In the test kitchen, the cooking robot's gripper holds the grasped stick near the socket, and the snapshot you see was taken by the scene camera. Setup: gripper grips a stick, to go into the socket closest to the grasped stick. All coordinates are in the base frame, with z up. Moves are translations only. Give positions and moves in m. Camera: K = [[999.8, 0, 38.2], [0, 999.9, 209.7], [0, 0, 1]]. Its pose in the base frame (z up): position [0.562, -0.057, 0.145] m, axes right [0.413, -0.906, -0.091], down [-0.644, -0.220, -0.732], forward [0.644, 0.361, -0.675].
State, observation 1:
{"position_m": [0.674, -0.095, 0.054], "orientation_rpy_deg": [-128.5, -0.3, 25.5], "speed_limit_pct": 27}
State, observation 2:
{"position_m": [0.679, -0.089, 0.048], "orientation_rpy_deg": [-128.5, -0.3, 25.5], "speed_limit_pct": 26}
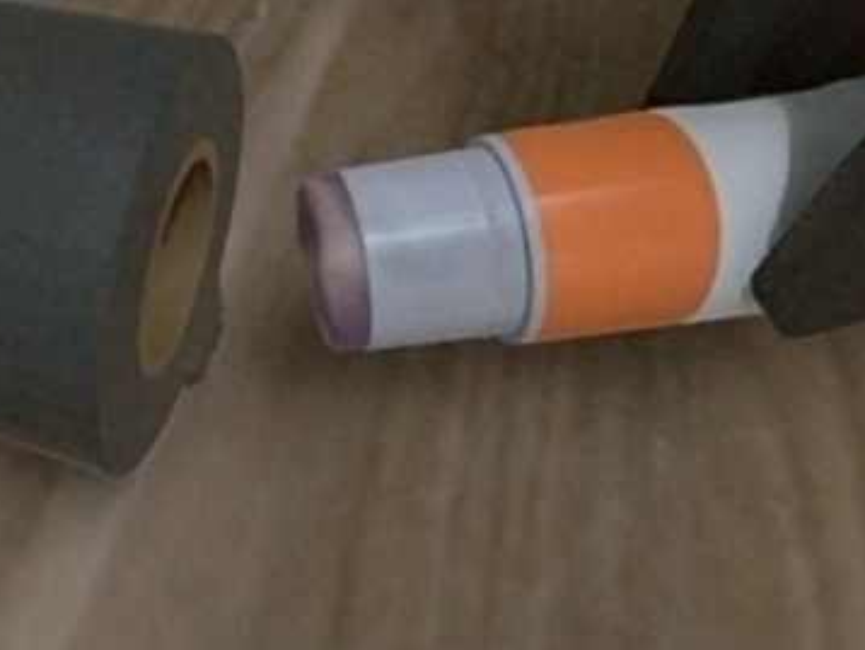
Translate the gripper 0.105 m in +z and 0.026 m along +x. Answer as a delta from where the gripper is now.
[0.026, 0.000, 0.105]
